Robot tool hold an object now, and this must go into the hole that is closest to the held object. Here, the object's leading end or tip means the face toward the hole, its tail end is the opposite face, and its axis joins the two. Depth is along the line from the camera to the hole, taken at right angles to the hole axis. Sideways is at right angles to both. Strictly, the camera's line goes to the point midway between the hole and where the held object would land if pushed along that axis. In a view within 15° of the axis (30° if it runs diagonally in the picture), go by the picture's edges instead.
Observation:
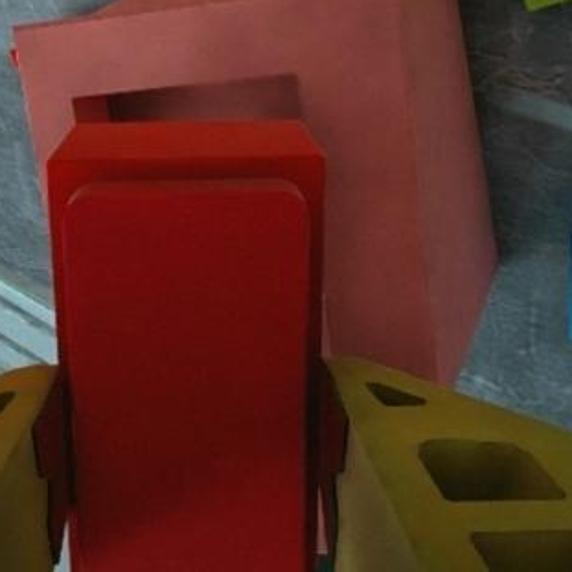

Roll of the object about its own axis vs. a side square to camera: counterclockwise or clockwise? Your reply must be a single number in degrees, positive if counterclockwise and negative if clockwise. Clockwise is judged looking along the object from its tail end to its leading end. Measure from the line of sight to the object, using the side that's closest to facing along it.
+1
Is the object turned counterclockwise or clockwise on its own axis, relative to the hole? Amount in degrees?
clockwise, 8°
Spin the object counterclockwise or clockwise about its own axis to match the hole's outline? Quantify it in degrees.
counterclockwise, 8°
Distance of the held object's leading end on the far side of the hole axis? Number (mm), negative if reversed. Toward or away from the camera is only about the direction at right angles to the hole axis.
+0.4
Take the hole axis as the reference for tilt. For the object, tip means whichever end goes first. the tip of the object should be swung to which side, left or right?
right
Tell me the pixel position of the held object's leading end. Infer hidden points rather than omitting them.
(191, 332)
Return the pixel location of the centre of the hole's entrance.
(210, 291)
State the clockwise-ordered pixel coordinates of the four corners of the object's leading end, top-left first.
(73, 123), (300, 119), (295, 515), (93, 523)
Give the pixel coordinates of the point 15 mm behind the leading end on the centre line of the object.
(191, 392)
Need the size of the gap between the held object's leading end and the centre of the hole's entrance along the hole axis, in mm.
12.7 mm
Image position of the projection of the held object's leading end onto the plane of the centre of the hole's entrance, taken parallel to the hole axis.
(210, 294)
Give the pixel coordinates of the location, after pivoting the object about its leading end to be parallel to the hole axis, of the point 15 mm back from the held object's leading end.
(163, 390)
